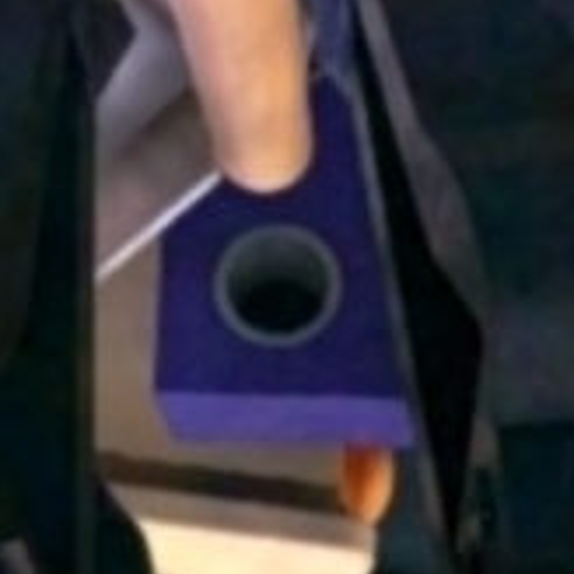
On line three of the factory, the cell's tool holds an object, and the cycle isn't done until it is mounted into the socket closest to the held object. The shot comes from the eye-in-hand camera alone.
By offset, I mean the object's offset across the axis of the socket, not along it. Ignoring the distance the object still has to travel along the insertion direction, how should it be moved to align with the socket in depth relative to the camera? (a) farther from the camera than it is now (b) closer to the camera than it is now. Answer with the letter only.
b

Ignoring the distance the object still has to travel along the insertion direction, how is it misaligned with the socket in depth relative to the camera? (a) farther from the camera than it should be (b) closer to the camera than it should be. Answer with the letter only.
a

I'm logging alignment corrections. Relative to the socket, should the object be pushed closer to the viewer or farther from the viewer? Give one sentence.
It should be pushed closer to the viewer.

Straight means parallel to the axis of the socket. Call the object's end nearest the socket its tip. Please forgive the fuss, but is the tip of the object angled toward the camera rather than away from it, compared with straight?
No

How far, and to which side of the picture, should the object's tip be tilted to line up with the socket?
3° to the left
